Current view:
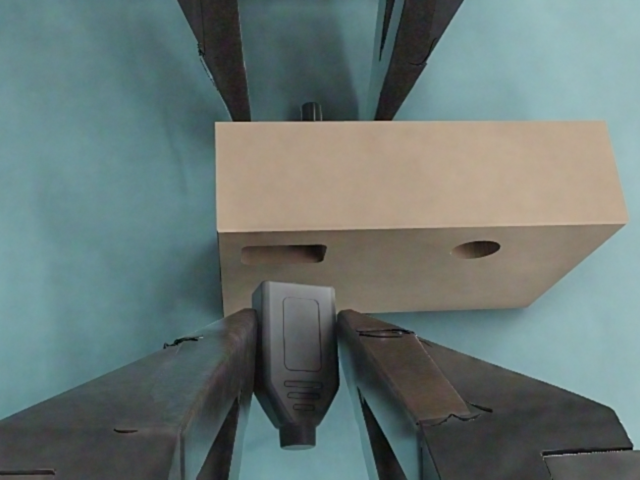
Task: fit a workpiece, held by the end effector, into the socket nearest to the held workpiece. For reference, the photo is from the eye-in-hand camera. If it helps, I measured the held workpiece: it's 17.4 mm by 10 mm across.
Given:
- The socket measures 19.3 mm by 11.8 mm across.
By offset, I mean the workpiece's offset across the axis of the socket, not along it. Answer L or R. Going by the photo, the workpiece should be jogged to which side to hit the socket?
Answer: L
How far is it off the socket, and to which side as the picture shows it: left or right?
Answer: 1.7 mm to the right
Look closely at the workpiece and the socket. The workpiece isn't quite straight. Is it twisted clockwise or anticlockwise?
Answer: clockwise
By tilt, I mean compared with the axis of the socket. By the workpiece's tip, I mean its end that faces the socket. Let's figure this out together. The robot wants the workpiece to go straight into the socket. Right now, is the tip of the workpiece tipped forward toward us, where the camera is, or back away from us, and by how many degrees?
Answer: Back away from us, 3 degrees.
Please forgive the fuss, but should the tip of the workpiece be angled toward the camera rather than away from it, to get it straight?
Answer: Yes
